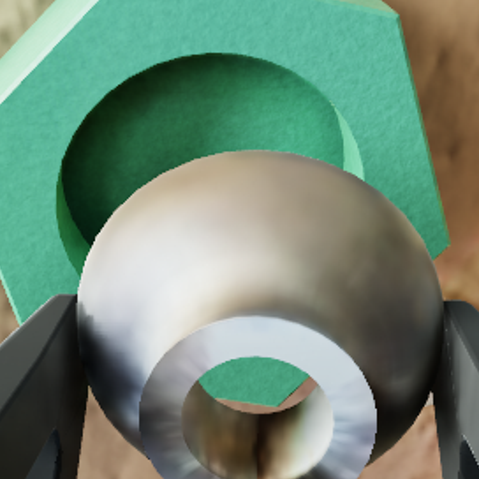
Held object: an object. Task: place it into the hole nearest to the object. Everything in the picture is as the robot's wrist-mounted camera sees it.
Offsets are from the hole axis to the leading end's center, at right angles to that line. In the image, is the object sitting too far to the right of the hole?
Yes

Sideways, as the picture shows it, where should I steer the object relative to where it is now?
Further left

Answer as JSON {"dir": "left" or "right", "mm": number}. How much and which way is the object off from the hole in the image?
{"dir": "right", "mm": 2.5}

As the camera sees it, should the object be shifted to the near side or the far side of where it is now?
the near side

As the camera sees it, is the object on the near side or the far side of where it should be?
the far side

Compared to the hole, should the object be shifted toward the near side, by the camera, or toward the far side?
Toward the near side, 3.6 mm.

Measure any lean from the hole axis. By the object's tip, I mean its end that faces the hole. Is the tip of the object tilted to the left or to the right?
The tip is tilted to the right.

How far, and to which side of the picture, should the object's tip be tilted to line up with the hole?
9° to the left

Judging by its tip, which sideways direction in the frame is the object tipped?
Right

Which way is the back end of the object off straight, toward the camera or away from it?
Toward the camera, by 3°.
